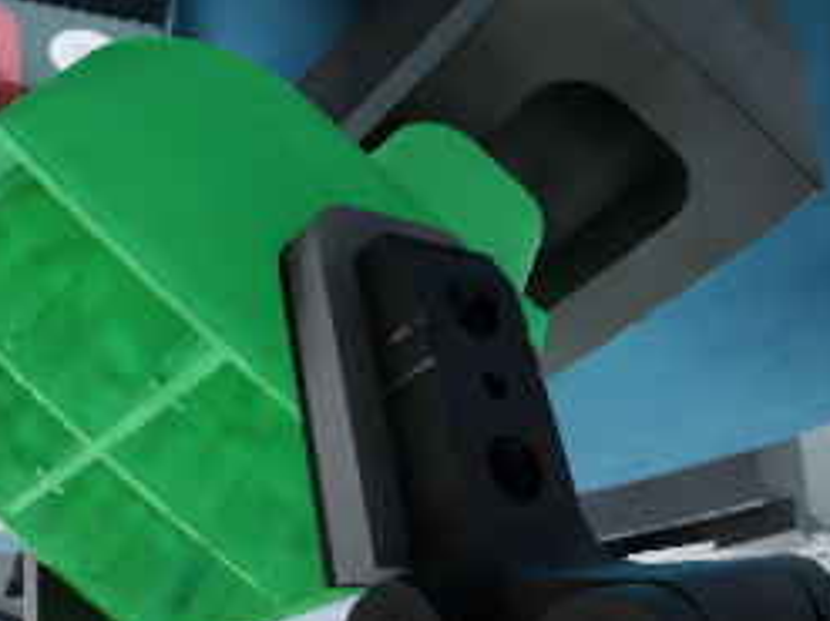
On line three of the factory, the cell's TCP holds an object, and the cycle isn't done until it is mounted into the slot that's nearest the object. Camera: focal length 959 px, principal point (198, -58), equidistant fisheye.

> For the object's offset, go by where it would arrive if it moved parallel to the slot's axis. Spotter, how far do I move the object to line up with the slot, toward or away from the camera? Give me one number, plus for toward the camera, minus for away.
+12.3 mm
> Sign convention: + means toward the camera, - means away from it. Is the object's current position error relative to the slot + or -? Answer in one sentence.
The error is -.
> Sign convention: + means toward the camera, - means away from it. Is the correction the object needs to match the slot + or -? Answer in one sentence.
The correction is +.
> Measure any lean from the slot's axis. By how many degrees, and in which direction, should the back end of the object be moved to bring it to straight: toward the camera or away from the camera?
3°, away from the camera
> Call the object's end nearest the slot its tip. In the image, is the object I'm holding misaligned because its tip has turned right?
Yes
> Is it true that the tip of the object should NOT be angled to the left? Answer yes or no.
no
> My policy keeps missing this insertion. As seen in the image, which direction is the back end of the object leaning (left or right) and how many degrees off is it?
Left, 2 degrees
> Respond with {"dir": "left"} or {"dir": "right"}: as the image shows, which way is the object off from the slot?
{"dir": "left"}
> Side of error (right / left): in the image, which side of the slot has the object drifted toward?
Left
